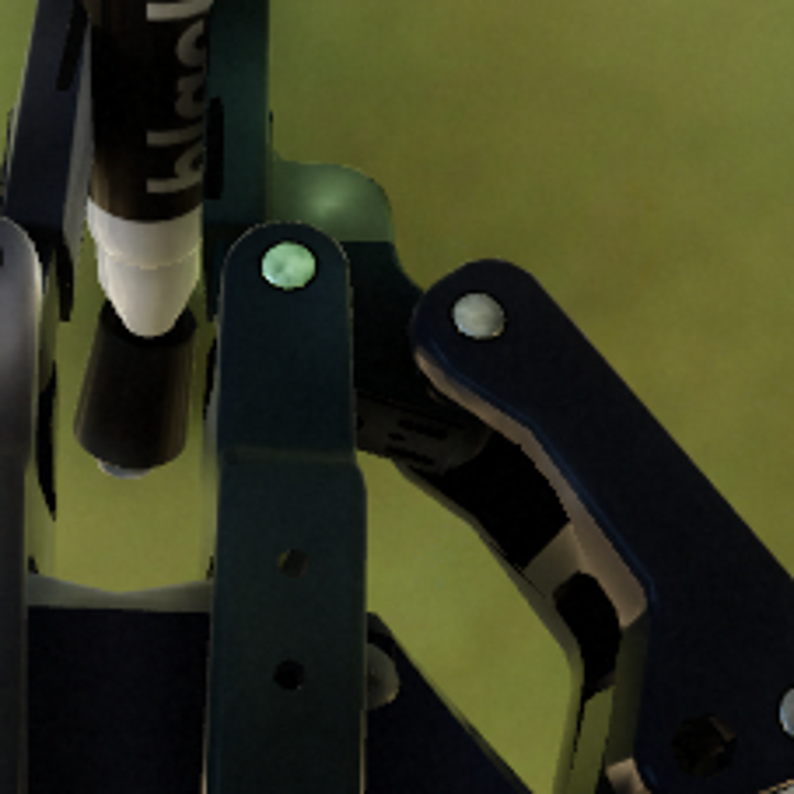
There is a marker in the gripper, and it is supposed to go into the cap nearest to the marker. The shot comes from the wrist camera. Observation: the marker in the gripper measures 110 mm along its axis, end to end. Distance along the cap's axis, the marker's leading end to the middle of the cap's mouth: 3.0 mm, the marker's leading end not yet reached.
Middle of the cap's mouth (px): [148, 319]
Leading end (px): [149, 315]
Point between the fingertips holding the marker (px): [149, 19]
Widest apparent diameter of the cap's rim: 96 px
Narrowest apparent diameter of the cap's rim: 56 px
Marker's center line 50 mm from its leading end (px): [147, 46]
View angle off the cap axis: 53°
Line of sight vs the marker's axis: 40°
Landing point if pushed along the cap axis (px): [146, 331]
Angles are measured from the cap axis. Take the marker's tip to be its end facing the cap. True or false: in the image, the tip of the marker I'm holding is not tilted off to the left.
True
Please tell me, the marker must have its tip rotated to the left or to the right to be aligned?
To the left.
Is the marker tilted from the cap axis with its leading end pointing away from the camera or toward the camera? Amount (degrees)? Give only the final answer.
Away, 14°
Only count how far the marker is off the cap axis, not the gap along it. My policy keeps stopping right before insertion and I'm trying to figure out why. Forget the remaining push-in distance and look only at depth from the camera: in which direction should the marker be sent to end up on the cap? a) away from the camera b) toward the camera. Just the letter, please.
a
